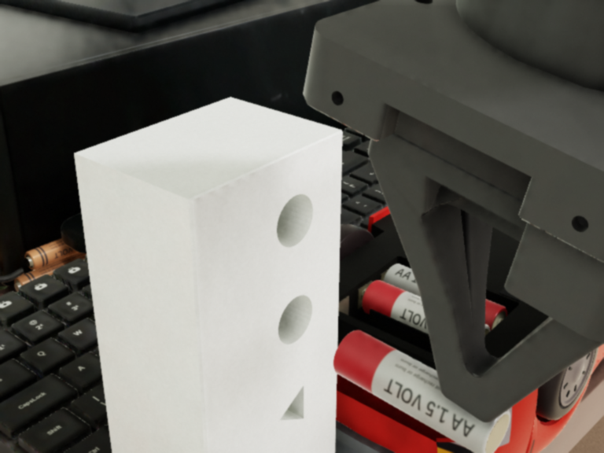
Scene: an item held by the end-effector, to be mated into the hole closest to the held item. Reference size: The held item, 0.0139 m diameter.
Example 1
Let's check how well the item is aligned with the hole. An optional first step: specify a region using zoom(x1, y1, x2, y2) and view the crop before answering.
zoom(160, 113, 500, 453)
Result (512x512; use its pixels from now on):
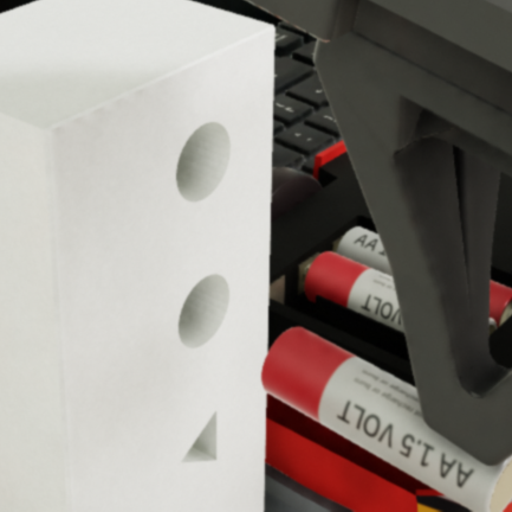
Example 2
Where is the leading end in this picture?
(277, 355)
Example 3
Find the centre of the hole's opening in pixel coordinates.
(204, 311)
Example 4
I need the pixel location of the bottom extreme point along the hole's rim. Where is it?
(187, 347)
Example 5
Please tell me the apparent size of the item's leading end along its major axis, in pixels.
70
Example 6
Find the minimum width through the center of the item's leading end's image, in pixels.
32
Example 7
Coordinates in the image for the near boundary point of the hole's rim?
(184, 301)
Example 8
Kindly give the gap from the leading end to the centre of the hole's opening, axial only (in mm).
20
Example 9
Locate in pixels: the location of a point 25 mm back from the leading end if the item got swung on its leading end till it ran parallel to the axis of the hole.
(387, 408)
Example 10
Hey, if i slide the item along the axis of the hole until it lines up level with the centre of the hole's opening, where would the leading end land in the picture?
(198, 318)
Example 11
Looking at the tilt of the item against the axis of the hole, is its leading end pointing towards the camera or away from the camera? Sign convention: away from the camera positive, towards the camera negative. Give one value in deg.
-2
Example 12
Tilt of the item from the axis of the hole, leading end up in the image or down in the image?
Up
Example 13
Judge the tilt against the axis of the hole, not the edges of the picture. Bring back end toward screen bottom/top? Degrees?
Toward screen top, 3°
